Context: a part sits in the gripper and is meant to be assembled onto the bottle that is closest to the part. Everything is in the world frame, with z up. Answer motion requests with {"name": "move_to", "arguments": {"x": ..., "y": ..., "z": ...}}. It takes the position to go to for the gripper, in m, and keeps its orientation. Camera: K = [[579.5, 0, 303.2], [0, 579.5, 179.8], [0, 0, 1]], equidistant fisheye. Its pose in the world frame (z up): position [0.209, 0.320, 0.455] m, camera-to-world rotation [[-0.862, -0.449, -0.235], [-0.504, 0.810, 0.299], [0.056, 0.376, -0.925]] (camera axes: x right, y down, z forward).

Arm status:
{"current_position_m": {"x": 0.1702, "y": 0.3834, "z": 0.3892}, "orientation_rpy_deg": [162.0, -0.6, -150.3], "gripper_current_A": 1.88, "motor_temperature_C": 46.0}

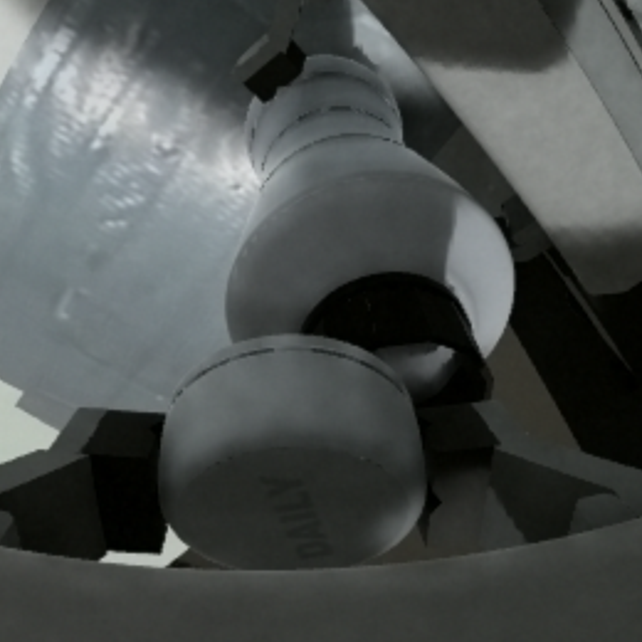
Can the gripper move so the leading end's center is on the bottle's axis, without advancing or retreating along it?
{"name": "move_to", "arguments": {"x": 0.1513, "y": 0.3761, "z": 0.3892}}

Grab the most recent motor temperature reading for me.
46.0 C

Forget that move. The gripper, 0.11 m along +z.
{"name": "move_to", "arguments": {"x": 0.1702, "y": 0.3834, "z": 0.4992}}
